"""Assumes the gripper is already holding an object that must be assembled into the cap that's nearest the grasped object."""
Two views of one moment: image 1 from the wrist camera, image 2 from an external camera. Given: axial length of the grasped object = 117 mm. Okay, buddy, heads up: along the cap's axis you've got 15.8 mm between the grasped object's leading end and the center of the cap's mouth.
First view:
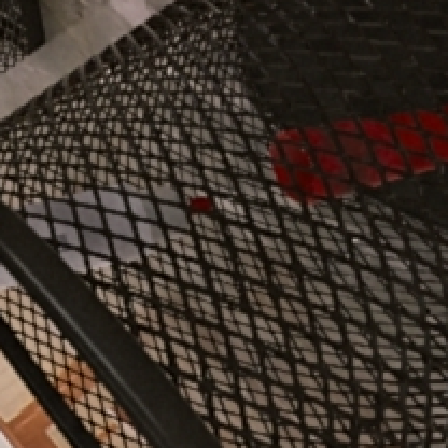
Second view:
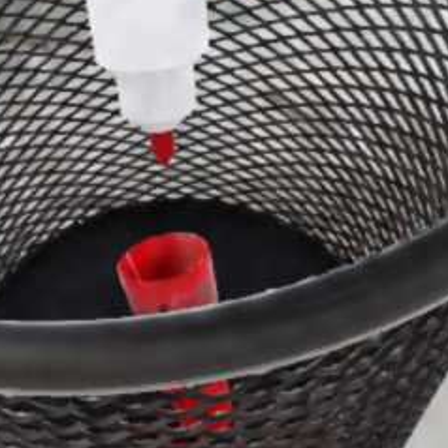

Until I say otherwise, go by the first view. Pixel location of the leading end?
[215, 201]
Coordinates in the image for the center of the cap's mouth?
[290, 169]
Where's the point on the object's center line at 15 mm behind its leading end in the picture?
[133, 219]
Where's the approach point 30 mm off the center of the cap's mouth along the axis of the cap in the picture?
[125, 205]
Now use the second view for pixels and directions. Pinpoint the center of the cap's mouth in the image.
[162, 256]
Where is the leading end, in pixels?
[165, 164]
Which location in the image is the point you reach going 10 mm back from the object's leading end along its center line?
[156, 92]
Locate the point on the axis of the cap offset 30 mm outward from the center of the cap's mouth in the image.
[108, 59]
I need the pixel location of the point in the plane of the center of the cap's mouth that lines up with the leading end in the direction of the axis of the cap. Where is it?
[189, 263]
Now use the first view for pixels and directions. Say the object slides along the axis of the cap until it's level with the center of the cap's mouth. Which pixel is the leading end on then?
[309, 181]
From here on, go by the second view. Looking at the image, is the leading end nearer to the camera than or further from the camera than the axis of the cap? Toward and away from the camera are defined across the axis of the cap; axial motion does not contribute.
nearer
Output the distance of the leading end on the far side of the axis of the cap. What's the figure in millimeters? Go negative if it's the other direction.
-3.8
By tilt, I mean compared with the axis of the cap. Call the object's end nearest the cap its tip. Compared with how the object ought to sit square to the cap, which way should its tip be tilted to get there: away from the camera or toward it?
Toward it
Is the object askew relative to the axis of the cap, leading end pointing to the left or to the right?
left
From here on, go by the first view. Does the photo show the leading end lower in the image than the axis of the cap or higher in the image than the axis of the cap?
lower
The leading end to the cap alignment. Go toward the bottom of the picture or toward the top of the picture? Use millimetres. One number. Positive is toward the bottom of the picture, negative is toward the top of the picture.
-2.8
